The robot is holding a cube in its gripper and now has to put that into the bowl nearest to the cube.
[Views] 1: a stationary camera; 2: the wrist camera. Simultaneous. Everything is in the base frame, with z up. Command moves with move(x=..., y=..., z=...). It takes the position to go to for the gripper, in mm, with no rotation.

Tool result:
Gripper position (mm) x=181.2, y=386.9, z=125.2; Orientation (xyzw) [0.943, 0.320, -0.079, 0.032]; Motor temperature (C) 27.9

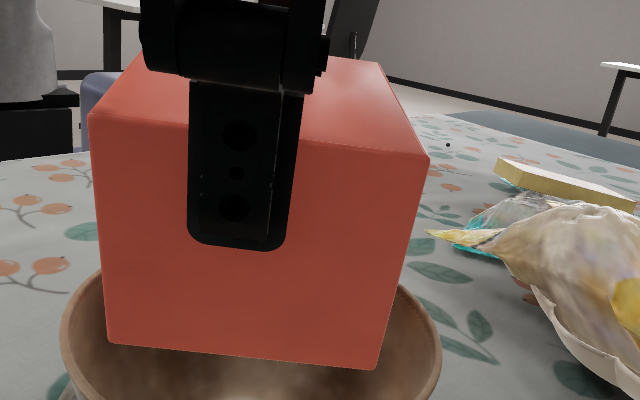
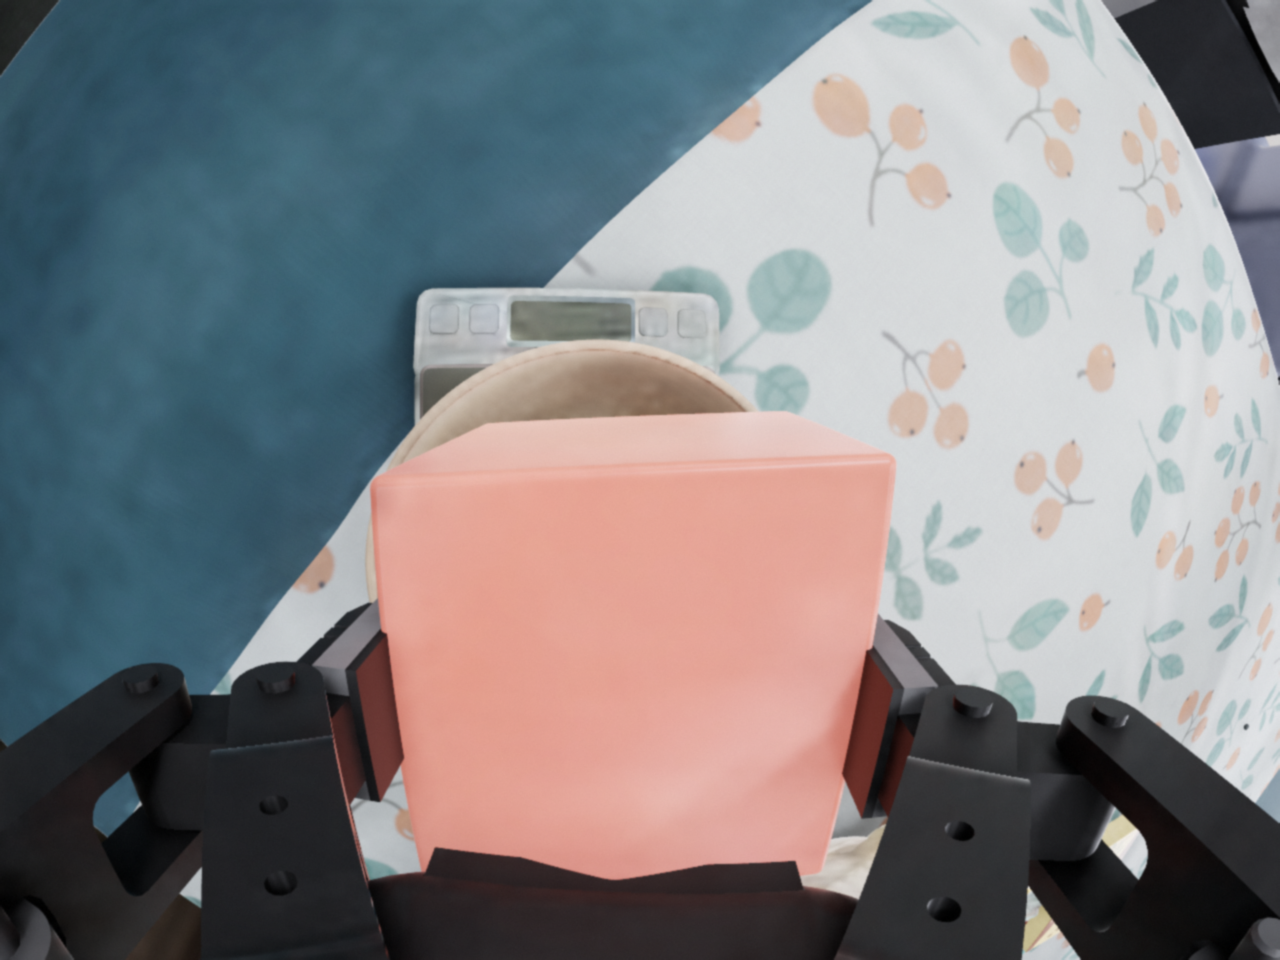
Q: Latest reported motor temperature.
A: 27.9 C
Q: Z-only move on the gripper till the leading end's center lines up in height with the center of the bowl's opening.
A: move(x=181.2, y=386.9, z=117.6)
